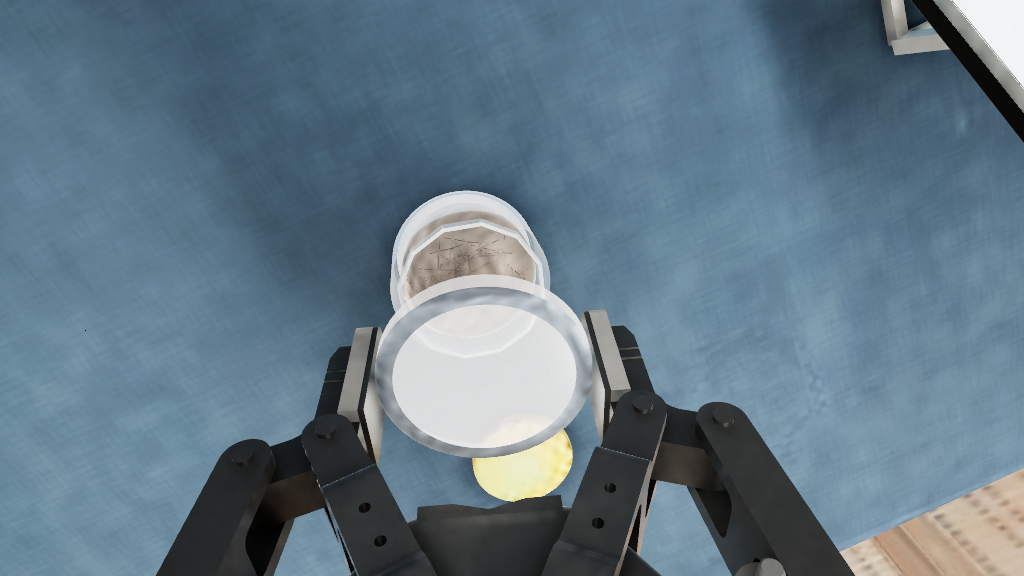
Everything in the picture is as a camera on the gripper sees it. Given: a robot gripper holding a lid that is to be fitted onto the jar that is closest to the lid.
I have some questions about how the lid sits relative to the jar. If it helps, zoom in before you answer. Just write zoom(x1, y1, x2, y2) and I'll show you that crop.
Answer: zoom(200, 110, 640, 550)
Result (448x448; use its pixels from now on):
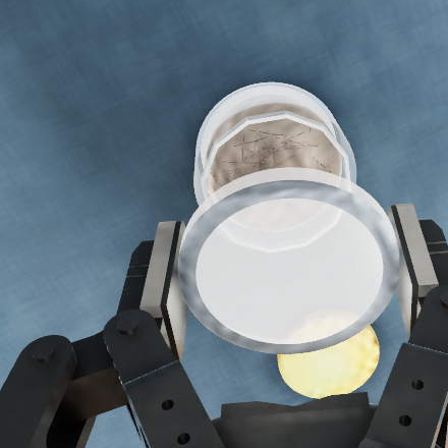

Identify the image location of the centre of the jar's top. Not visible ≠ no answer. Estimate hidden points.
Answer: [277, 186]

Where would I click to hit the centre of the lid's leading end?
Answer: [289, 260]

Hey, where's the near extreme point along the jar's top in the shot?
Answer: [262, 116]

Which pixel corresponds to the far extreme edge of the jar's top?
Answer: [292, 250]

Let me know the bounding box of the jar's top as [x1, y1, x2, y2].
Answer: [200, 114, 352, 253]

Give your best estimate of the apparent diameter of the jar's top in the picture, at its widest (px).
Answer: 151

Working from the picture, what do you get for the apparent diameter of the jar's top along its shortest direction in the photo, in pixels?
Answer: 135

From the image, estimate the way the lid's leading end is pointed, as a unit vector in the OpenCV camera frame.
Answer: [-0.07, -0.52, 0.85]

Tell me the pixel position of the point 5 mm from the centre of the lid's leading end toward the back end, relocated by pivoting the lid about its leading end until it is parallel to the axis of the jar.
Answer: [291, 269]

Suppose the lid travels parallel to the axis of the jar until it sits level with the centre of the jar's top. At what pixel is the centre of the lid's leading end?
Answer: [271, 179]

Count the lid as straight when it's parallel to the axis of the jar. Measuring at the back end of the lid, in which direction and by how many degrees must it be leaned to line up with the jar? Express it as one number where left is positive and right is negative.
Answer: -6°

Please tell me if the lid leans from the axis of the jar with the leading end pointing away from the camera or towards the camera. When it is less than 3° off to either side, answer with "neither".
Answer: towards

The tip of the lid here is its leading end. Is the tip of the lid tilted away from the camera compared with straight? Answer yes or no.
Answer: no

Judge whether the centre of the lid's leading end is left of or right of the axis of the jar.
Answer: left

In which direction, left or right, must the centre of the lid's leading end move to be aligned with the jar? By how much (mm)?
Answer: 1.6 mm right

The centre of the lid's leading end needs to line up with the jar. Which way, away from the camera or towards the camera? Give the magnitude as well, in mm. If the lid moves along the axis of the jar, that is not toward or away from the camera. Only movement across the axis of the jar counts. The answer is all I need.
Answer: 3.3 mm away

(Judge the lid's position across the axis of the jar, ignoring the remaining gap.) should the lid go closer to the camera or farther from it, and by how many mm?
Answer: farther from the camera, 3.3 mm
